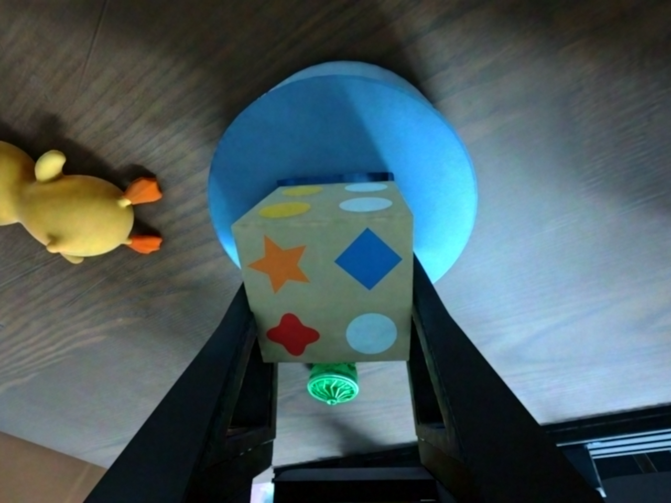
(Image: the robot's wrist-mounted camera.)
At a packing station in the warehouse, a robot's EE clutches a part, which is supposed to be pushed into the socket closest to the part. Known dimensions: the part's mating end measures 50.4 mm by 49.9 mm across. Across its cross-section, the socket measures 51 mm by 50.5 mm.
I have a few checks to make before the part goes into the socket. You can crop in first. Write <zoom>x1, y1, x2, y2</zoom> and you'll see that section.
<zoom>230, 110, 500, 380</zoom>
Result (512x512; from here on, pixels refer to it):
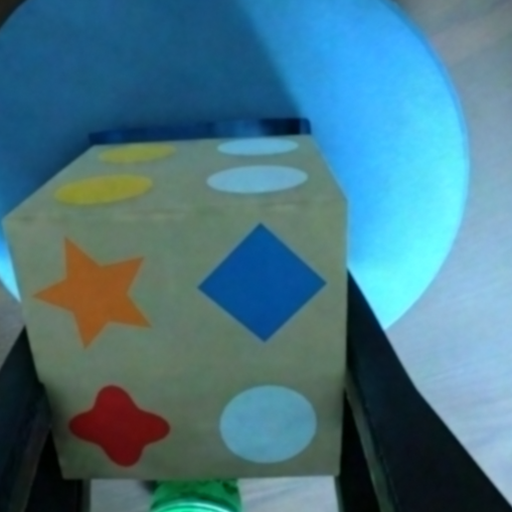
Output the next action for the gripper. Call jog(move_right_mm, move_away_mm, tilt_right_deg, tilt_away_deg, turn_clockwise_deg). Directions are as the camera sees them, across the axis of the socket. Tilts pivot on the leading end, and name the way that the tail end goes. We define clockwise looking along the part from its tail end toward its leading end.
jog(-0.4, -0.9, 1, 13, -1)
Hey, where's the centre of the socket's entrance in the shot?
[206, 220]
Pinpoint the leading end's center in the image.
[205, 241]
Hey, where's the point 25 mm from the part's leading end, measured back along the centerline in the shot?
[198, 289]
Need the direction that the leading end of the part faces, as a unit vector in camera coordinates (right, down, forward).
[0.07, -0.42, 0.91]
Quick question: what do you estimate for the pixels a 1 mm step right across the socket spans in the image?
4.0
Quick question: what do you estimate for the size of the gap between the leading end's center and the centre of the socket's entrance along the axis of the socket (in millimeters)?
7.7 mm
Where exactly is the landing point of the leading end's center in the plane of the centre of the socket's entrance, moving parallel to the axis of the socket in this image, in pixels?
[207, 224]
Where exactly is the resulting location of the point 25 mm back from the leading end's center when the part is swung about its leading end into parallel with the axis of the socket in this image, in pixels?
[198, 312]
